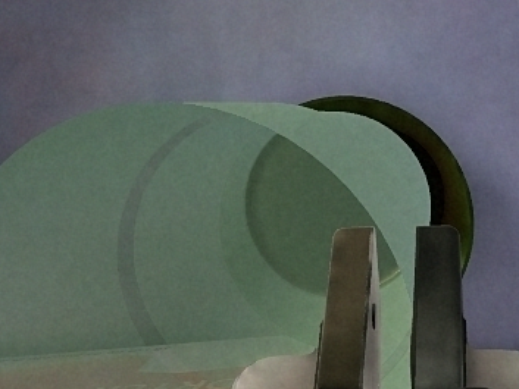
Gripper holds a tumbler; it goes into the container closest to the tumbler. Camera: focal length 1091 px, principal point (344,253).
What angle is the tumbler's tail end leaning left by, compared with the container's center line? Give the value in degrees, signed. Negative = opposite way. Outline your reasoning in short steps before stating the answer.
Leading end at (338,205)
50 mm back along its center line: (300,238)
If it were straight, that would be at (316,221)
The difference has a component of 16.0 px left
At about 4.14 px/mm, that's 16.0 / 4.14 = 3.9 mm
Its tail end leans asin(3.9 / 50) = 4° that way, so its leading end points right
So: 4
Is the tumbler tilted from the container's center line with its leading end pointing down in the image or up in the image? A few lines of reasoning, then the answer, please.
Leading end at (338,205)
50 mm back along its center line: (300,238)
If it were straight, that would be at (316,221)
The difference has a component of 16.8 px down in the image
At about 4.15 px/mm, that's 16.8 / 4.15 = 4.0 mm
Its tail end leans asin(4.0 / 50) = 5° that way, so its leading end points up in the image
So: up
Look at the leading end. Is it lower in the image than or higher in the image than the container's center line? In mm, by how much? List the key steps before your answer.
Leading end at (338,205), container at (345,225)
Gap along the axis ≈ 18.7 mm
Pushed straight in, it lands at (344,200)
Its miss has a component of 25.1 px up in the image
Scale that way ≈ 3.3 px/mm
Offset = 25.1 / 3.3 = 7.6 mm
So: higher, 7.6 mm
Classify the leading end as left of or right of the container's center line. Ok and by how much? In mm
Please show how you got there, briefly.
Leading end at (338,205), container at (345,225)
Gap along the axis ≈ 18.7 mm
Pushed straight in, it lands at (344,200)
Its miss has a component of 0.6 px left
Scale that way ≈ 3.3 px/mm
Offset = 0.6 / 3.3 = 0.2 mm
So: left, 0.2 mm
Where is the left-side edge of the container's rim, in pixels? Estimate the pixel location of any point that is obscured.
(222,224)
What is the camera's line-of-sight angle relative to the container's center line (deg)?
8°
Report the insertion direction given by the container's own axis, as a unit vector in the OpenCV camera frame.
[0.10, -0.12, 0.99]
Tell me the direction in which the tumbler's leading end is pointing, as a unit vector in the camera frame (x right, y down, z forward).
[0.18, -0.20, 0.96]
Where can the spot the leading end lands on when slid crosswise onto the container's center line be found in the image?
(338,231)
